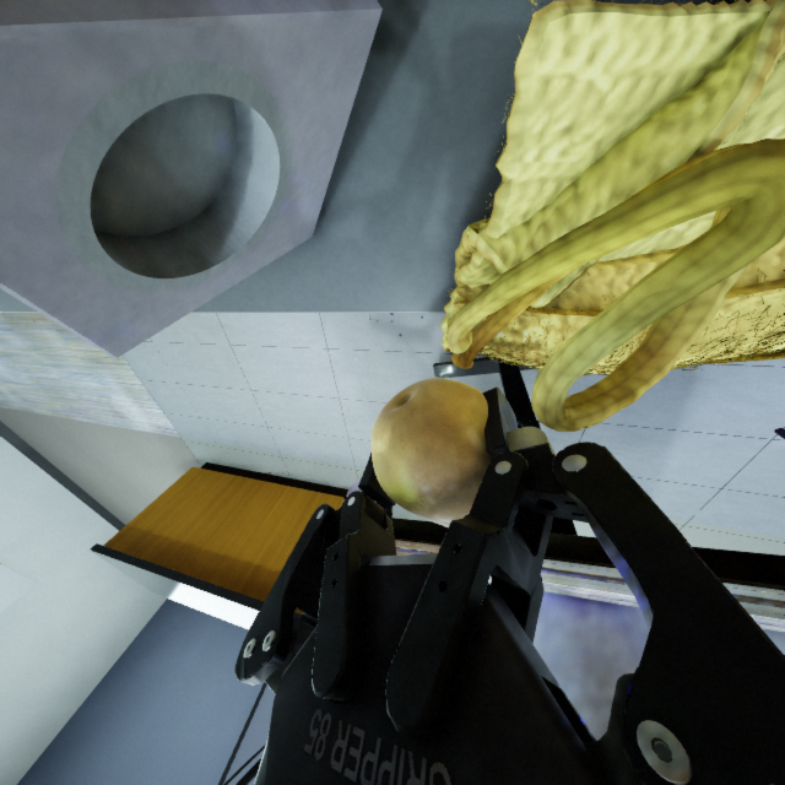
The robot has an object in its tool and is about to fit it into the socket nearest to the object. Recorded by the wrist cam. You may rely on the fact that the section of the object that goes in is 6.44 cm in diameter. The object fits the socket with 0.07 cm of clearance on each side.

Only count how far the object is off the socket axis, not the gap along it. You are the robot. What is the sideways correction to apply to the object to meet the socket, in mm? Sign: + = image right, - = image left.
-1.0 mm
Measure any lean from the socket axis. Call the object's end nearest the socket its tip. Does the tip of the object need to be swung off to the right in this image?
No.
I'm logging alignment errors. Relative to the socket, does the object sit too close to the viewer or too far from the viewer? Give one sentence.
It sits too far from the viewer.
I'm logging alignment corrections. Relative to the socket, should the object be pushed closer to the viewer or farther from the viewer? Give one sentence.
It should be pushed closer to the viewer.
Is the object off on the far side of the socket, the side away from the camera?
Yes
